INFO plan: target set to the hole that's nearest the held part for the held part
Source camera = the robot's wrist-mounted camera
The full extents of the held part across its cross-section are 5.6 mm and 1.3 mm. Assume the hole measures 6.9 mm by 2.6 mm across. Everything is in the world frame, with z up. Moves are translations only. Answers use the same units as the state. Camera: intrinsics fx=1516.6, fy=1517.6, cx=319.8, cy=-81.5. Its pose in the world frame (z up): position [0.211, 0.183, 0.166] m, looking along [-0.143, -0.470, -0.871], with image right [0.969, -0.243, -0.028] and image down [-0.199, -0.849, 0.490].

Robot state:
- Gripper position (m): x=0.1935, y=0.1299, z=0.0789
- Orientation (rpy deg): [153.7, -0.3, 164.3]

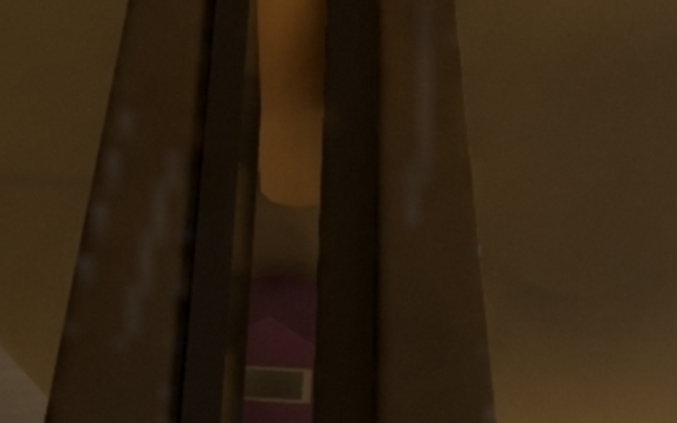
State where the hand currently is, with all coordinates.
x=0.1935, y=0.1299, z=0.0789

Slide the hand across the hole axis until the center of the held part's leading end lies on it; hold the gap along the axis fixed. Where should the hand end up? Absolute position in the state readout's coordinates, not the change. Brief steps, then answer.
Now at x=0.1935, y=0.1299, z=0.0789
Move by x=-0.0027, y=-0.0022, z=0.0074
x: 0.1935 - 0.0027 = 0.1908
y: 0.1299 - 0.0022 = 0.1277
z: 0.0789 + 0.0074 = 0.0863
=> x=0.1908, y=0.1277, z=0.0863
